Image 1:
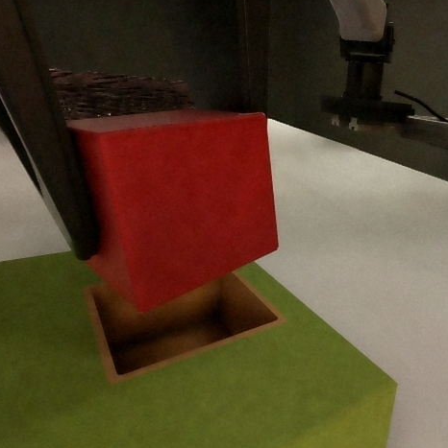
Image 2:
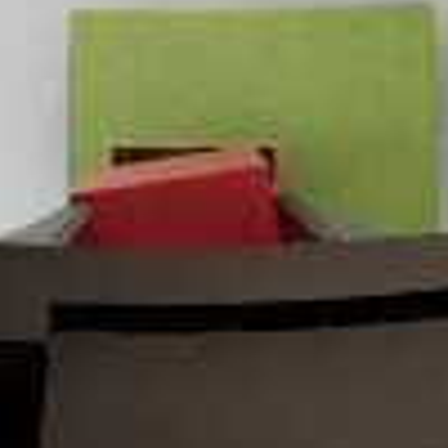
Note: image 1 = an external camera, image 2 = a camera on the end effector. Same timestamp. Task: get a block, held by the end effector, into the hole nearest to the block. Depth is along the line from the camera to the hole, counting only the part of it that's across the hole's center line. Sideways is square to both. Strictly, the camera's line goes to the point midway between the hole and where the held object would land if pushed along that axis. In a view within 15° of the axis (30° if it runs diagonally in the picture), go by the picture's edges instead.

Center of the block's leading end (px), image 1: (181, 255)
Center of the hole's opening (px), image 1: (182, 303)
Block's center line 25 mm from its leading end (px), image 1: (160, 136)
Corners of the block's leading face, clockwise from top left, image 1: (81, 261), (206, 219), (280, 249), (140, 317)
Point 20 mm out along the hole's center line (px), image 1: (182, 216)
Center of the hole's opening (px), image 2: (191, 230)
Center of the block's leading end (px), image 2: (183, 240)
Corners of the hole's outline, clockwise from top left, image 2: (110, 146), (275, 147), (273, 313), (108, 308)
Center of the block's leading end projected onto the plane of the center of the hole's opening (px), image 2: (191, 232)
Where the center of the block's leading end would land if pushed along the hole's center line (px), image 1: (181, 302)
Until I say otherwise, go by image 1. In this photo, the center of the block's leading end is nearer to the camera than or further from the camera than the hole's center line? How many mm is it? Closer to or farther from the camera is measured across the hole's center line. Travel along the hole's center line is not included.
Further, 0.2 mm
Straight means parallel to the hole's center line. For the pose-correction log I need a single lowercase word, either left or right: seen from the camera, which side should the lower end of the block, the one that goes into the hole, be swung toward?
left
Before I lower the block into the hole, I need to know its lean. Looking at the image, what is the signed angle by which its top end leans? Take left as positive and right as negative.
9°
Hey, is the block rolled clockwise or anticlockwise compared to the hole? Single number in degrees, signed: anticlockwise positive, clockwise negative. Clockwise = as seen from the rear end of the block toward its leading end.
+10
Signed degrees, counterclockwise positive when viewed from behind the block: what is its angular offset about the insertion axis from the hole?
+10
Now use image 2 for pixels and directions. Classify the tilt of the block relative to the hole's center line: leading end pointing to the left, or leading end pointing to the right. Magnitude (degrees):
Left, 8°
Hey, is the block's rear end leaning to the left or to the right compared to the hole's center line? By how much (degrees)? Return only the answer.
Right, 8°
